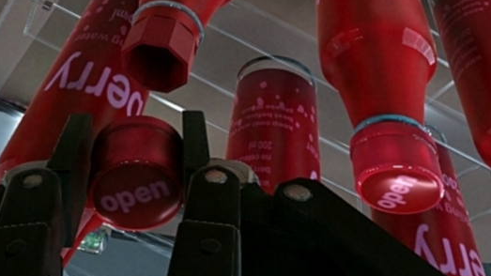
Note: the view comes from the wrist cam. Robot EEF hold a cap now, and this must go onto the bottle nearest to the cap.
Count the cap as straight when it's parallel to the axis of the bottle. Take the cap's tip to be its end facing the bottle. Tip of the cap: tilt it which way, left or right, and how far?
10° to the right
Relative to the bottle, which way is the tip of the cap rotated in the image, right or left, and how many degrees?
Left, 10 degrees
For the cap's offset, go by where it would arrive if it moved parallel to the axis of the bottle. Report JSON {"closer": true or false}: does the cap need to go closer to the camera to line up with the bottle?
{"closer": true}
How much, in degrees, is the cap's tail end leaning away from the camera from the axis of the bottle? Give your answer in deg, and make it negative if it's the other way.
-16
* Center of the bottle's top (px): x=153, y=67
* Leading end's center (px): x=138, y=153
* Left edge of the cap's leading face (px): x=93, y=143
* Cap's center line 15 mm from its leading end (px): x=136, y=190
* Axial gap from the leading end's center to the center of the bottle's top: 1.99 cm
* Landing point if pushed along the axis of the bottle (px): x=154, y=104
